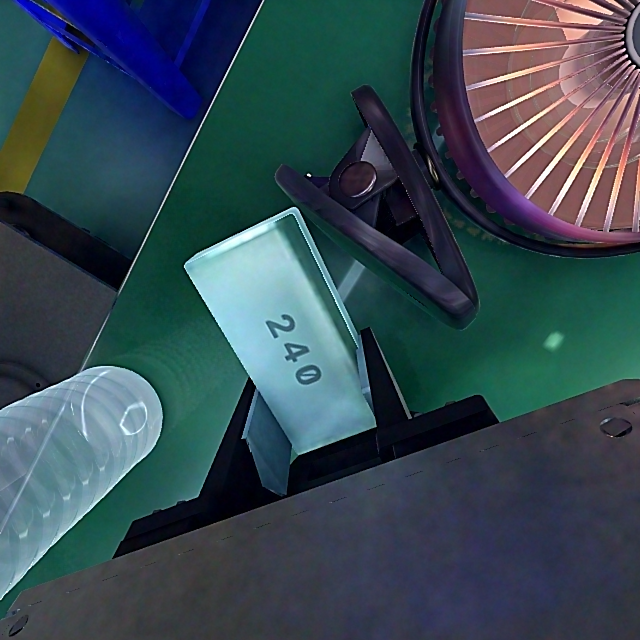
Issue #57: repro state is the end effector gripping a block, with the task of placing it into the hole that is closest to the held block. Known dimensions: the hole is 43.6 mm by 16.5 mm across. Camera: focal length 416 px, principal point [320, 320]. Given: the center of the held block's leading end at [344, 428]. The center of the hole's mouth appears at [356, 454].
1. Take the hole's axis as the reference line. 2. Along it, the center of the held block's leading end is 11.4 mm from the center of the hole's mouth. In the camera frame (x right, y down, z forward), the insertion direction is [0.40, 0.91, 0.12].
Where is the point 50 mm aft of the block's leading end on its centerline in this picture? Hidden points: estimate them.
[291, 329]
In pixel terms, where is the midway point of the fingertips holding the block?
[323, 383]
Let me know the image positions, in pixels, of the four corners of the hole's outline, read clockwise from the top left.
[311, 461], [404, 428], [408, 446], [306, 482]
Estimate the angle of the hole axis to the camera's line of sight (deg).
65°
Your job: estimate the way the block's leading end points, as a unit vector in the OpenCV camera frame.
[0.42, 0.84, 0.34]
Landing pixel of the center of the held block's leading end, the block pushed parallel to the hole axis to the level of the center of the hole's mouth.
[354, 452]
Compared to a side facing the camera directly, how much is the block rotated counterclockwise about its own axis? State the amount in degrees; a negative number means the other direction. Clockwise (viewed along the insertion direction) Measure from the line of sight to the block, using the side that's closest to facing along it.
-15
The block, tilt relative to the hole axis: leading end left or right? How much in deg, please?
Right, 4°
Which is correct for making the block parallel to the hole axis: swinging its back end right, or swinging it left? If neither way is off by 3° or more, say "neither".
Right
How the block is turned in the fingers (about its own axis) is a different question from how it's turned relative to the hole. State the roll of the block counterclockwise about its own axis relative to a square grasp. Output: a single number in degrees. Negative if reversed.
1
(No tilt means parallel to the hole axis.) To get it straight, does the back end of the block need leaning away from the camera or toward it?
Away from the camera
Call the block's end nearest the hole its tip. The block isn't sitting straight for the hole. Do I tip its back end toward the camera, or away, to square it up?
Away
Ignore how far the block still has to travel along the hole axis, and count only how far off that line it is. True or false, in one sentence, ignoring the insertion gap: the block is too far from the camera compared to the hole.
True, it is too far from the camera.
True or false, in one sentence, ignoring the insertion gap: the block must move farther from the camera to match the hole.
False, it must not move farther from the camera.
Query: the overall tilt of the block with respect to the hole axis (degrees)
13°
